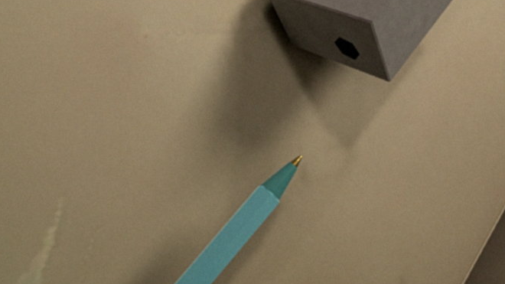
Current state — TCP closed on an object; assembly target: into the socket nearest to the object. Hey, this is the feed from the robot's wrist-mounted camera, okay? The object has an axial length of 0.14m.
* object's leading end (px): [301, 156]
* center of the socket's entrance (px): [347, 48]
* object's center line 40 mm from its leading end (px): [204, 269]
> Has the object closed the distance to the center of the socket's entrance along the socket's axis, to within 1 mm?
no
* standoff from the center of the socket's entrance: 32.4 mm
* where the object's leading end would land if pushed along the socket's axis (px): [366, 72]
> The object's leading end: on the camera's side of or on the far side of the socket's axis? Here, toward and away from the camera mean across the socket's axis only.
far side
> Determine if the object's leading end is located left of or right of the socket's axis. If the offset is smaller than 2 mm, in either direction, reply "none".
right
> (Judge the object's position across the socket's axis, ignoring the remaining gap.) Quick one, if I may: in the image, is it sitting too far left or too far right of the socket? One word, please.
right
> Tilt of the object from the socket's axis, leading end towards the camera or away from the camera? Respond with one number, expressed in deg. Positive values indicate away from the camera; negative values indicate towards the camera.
-3
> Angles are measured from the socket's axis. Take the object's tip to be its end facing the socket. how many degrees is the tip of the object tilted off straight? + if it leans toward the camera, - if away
+3°
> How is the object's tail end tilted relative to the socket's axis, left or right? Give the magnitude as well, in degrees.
left, 2 deg
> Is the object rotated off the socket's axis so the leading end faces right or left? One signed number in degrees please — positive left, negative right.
-2
